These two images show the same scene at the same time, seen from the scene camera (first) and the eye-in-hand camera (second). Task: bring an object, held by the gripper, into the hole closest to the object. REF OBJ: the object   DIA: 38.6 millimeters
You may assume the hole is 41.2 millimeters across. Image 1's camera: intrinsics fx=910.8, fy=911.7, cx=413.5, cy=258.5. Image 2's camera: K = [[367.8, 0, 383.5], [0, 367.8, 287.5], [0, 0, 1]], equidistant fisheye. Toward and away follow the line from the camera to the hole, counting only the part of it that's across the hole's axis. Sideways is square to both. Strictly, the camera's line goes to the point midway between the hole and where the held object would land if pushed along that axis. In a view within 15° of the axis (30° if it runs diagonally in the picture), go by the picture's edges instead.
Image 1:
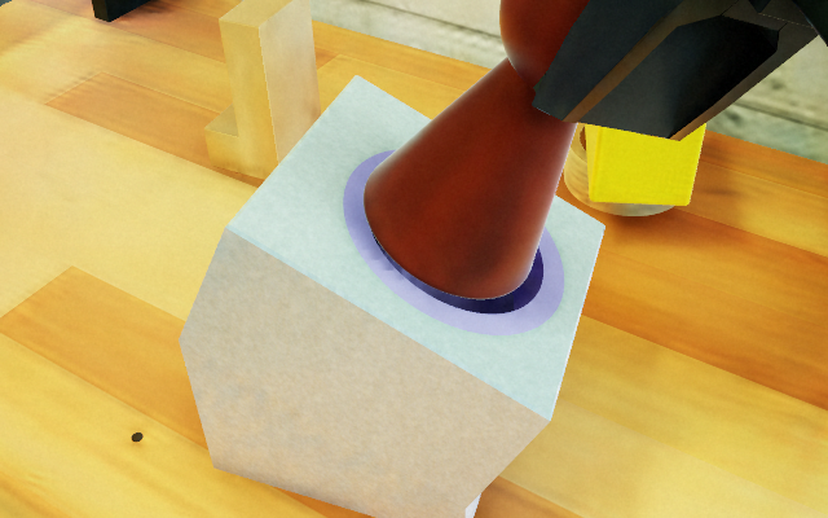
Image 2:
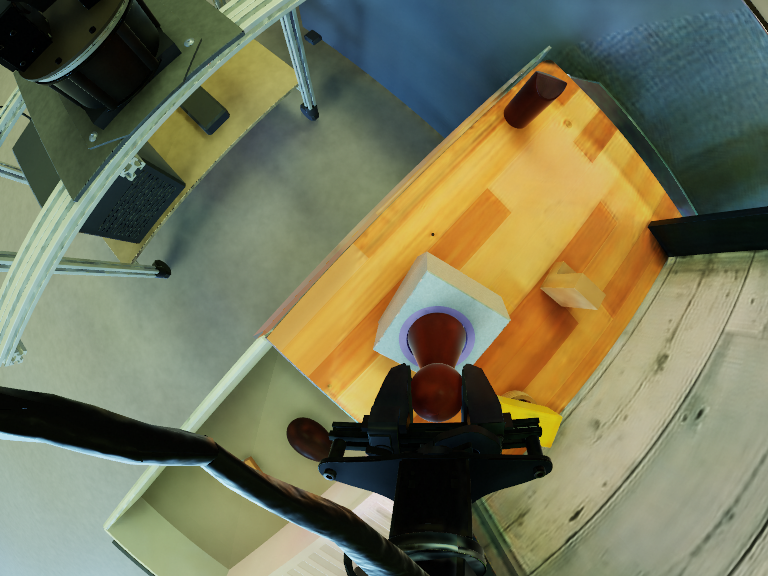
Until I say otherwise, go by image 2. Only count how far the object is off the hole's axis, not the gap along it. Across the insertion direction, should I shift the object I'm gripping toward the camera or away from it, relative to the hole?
I should shift it away from the camera.

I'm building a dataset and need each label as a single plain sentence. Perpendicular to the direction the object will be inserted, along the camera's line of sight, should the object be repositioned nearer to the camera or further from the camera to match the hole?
It should be repositioned further from the camera.
